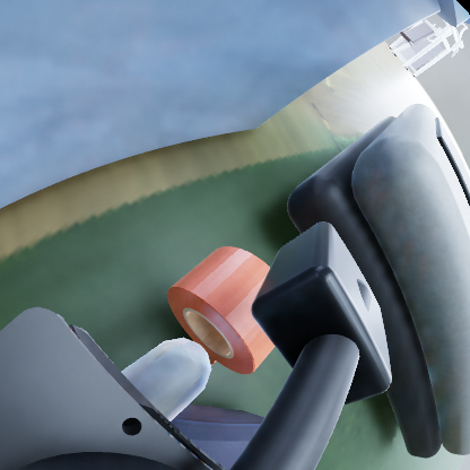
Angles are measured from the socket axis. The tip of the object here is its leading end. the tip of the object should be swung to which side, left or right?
left
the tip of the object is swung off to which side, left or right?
right
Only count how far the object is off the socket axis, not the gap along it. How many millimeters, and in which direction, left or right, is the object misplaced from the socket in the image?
4 mm, right
